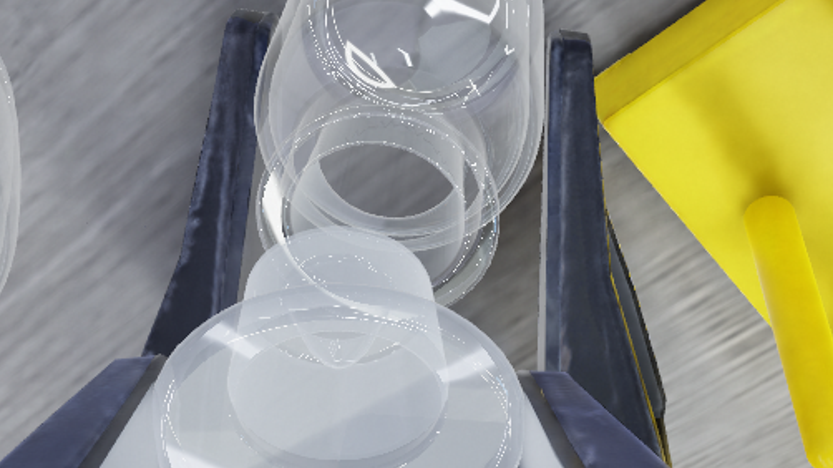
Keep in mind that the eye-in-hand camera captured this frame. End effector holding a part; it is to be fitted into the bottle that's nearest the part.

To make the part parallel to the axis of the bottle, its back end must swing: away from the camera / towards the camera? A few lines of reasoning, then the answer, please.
Leading end at (338, 299)
20 mm back along its center line: (338, 428)
If it were straight, that would be at (315, 406)
The difference has a component of 19.0 px away from the camera
At about 7.61 px/mm, that's 19.0 / 7.61 = 2.5 mm
Its back end leans asin(2.5 / 20) = 7° that way, so its leading end points towards the camera
Answer: towards
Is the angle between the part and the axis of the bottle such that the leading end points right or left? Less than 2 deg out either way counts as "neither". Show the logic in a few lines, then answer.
Leading end at (338, 299)
20 mm back along its center line: (338, 428)
If it were straight, that would be at (315, 406)
The difference has a component of 26.8 px right
At about 9.77 px/mm, that's 26.8 / 9.77 = 2.7 mm
Its back end leans asin(2.7 / 20) = 8° that way, so its leading end points left
Answer: left
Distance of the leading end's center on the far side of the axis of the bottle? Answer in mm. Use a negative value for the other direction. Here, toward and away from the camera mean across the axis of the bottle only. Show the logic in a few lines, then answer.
Leading end at (338, 299), bottle at (375, 225)
Gap along the axis ≈ 29.6 mm
Pushed straight in, it lands at (366, 176)
Its miss has a component of 45.9 px towards the camera
Scale that way ≈ 6.54 px/mm
Offset = 45.9 / 6.54 = 7.0 mm
Answer: -7.0
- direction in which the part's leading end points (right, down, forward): [-0.01, -0.68, 0.74]
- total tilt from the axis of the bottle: 11 deg
